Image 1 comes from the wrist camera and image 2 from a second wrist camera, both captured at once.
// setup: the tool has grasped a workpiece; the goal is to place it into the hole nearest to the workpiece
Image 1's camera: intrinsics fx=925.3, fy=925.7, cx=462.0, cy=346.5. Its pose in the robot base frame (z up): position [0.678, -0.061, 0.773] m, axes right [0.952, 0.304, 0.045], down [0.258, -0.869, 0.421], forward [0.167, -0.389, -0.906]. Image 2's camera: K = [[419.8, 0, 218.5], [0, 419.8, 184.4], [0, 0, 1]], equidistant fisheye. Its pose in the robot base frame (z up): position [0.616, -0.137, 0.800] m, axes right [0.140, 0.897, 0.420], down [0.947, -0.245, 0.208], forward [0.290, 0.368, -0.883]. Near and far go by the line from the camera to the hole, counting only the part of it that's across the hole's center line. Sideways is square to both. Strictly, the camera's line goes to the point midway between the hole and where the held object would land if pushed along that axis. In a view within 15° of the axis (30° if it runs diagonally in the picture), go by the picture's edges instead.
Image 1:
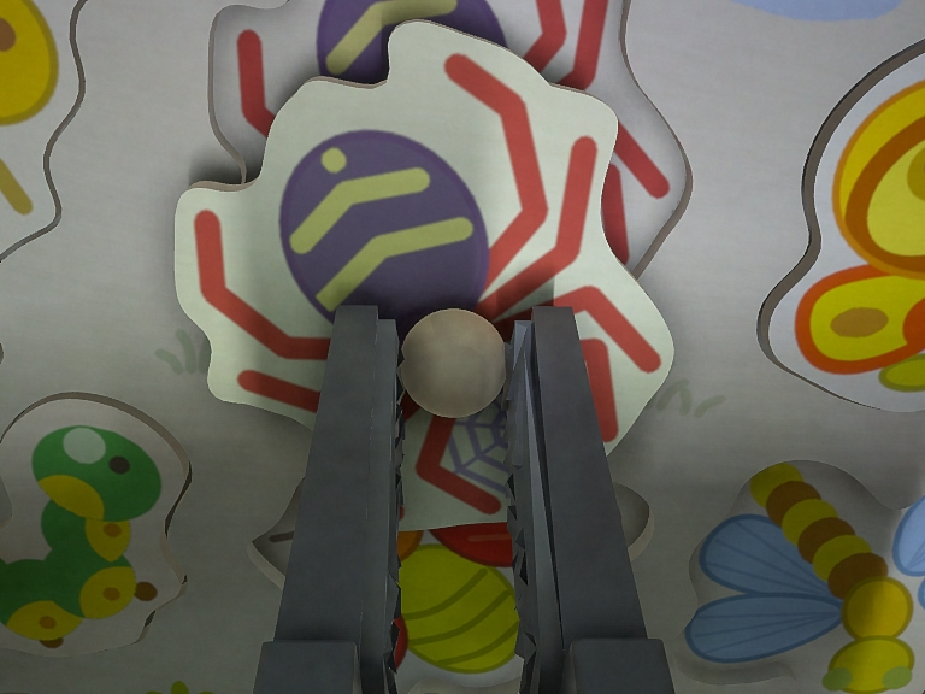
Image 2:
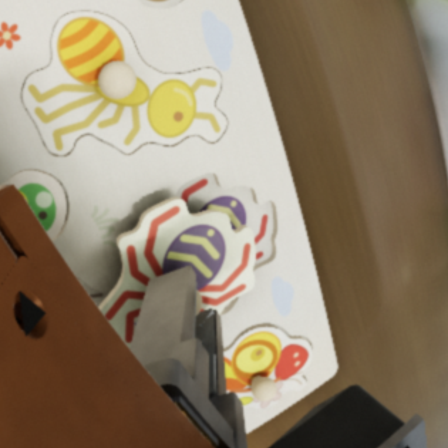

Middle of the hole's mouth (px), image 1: (464, 137)
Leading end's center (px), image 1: (437, 298)
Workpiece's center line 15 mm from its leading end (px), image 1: (439, 347)
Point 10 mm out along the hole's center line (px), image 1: (468, 156)
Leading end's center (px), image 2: (180, 280)
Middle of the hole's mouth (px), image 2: (212, 252)
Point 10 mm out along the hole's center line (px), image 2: (222, 261)
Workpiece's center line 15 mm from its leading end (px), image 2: (196, 297)
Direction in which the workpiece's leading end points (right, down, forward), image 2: [-0.43, -0.20, 0.88]
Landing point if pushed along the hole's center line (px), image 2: (171, 270)
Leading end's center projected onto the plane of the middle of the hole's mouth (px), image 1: (435, 270)

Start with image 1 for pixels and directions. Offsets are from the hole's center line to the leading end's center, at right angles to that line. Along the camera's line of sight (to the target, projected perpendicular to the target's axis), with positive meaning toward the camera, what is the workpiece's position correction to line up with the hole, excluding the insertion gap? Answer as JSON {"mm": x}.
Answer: {"mm": 17.3}

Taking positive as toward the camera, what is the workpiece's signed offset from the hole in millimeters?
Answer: -17.3 mm

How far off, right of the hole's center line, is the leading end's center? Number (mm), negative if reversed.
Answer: -5.7

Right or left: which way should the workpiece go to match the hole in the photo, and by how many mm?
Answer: Right, 5.7 mm

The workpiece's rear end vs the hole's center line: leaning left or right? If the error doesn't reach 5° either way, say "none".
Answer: none
